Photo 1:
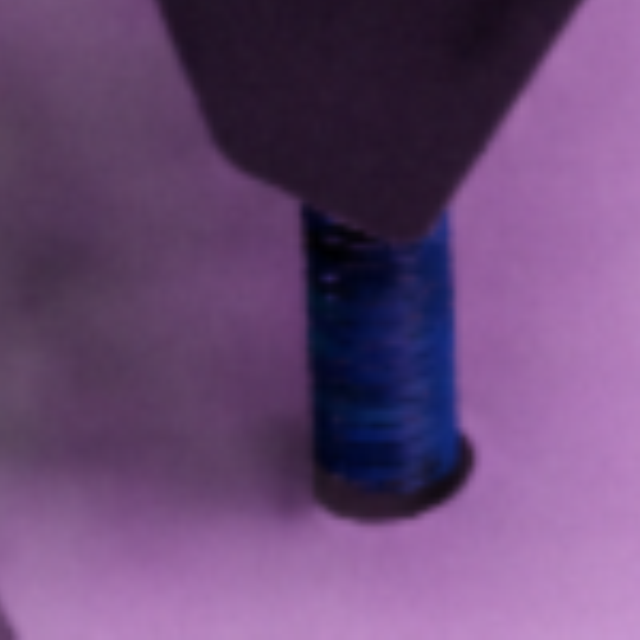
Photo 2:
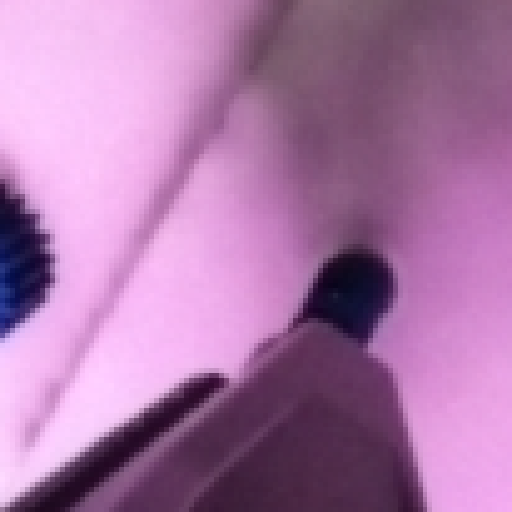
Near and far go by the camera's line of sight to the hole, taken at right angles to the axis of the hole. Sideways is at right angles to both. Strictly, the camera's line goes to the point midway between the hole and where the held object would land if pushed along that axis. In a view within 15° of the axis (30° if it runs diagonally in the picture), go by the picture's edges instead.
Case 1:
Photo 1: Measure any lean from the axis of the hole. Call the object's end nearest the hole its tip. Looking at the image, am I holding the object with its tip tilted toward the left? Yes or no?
Yes
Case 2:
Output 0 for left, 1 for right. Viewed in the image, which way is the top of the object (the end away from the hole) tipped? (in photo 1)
1
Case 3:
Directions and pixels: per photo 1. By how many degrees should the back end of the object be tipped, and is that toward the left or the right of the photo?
9°, toward the left.
